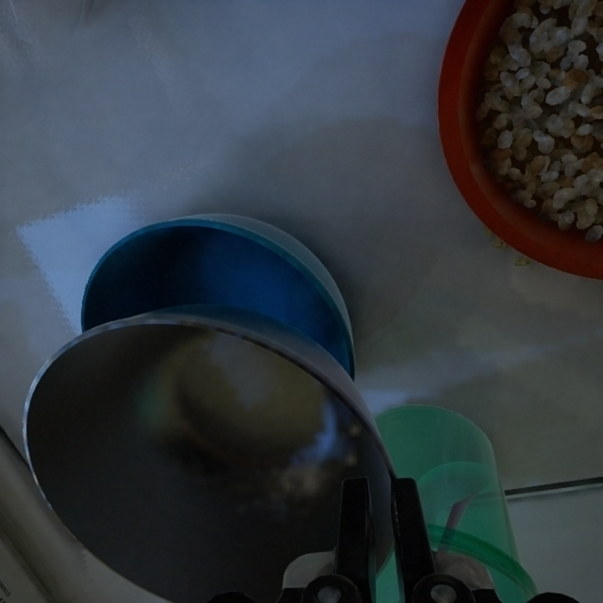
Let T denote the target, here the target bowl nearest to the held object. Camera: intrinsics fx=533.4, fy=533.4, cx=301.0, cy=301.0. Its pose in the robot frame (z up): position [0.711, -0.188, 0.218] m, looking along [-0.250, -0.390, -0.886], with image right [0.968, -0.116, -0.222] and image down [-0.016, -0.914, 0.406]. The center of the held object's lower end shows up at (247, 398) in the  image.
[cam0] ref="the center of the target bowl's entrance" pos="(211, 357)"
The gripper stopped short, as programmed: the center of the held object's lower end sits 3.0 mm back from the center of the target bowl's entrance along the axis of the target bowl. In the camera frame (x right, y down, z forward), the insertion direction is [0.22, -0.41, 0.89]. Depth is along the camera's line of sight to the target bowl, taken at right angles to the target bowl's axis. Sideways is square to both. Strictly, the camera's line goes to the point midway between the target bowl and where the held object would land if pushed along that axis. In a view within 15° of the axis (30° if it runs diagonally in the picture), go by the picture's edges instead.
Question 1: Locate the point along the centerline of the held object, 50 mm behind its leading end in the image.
(199, 491)
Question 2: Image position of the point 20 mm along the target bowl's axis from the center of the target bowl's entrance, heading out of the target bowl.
(190, 385)
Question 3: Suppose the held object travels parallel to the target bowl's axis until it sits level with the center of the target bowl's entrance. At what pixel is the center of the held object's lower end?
(249, 394)
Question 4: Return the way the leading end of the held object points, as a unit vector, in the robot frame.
[-0.02, -0.01, -1.00]
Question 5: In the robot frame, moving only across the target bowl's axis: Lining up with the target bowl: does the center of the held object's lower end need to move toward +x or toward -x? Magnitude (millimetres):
-x, 13.0 mm
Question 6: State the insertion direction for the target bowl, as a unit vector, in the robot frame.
[0.00, 0.00, -1.00]
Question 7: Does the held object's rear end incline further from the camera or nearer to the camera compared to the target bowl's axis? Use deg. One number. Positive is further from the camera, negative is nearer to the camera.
-1
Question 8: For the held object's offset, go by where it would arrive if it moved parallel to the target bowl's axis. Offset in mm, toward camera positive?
-5.2 mm
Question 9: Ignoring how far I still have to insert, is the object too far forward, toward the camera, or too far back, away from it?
It's too far back.
